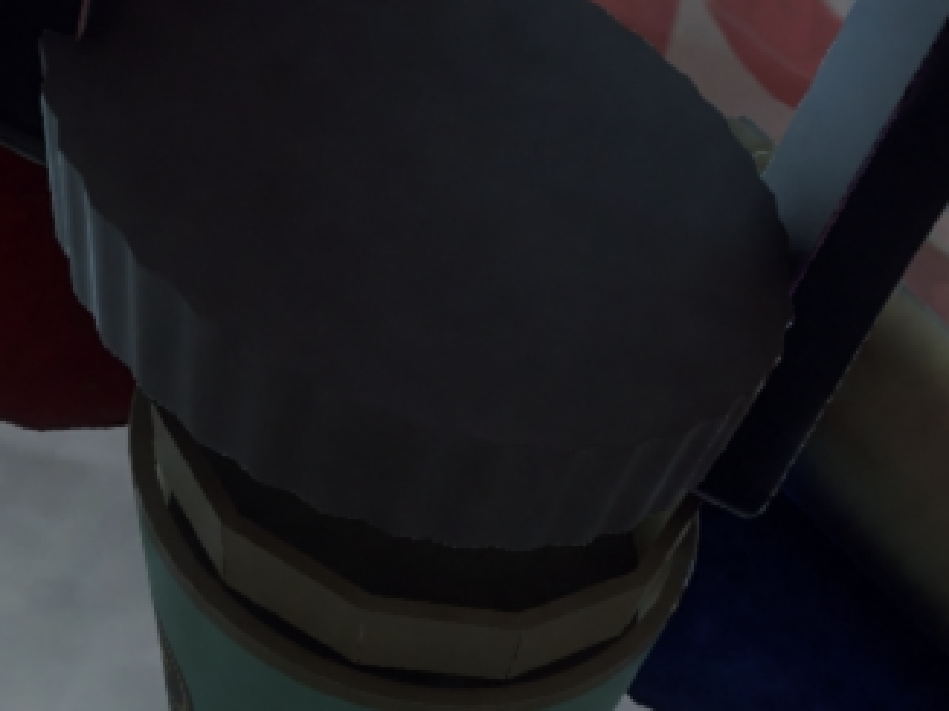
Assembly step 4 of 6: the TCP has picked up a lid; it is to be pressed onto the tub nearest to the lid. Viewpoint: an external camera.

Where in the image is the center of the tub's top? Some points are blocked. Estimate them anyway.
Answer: (450, 394)
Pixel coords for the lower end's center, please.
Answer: (436, 274)
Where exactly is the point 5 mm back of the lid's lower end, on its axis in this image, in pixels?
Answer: (450, 214)
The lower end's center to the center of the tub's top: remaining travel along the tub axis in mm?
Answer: 6.8 mm
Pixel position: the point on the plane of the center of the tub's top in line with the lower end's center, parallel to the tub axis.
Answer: (424, 345)
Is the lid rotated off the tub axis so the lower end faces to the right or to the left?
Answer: Left
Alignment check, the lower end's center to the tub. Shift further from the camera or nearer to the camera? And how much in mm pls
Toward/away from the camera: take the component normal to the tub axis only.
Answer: 4.2 mm nearer
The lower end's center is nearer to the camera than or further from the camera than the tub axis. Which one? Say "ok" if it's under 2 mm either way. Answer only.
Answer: Further
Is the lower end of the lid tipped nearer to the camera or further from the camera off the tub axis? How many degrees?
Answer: 2° nearer
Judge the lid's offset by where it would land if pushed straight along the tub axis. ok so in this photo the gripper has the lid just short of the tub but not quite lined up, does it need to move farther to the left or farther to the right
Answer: farther to the right
